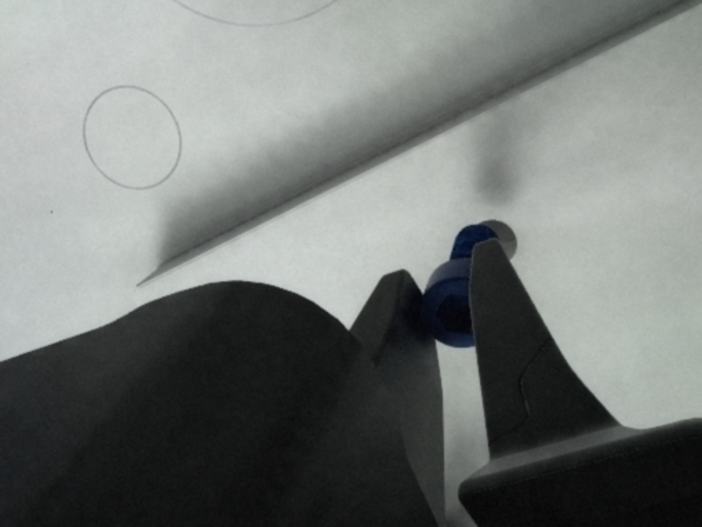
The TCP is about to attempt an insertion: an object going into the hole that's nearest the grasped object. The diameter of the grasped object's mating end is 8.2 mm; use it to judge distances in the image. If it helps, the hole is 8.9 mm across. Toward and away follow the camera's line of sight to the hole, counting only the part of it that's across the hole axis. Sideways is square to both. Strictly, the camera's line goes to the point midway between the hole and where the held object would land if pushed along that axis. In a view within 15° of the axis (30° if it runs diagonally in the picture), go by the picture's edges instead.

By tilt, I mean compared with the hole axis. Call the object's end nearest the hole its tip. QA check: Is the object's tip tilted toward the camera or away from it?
The tip is tilted 3° toward the camera.

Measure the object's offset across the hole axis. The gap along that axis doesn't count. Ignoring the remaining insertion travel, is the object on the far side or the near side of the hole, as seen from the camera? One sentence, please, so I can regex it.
It is on the near side.

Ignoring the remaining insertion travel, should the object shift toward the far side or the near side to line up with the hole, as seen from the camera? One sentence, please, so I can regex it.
It should shift toward the far side.

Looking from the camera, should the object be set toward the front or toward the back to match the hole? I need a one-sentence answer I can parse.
It should be set toward the back.

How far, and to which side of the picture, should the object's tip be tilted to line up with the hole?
5° to the right

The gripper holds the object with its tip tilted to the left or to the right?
The tip is tilted to the left.

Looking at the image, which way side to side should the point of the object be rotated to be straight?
Right

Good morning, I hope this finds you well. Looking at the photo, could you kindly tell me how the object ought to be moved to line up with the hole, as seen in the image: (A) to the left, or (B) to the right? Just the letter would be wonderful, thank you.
B
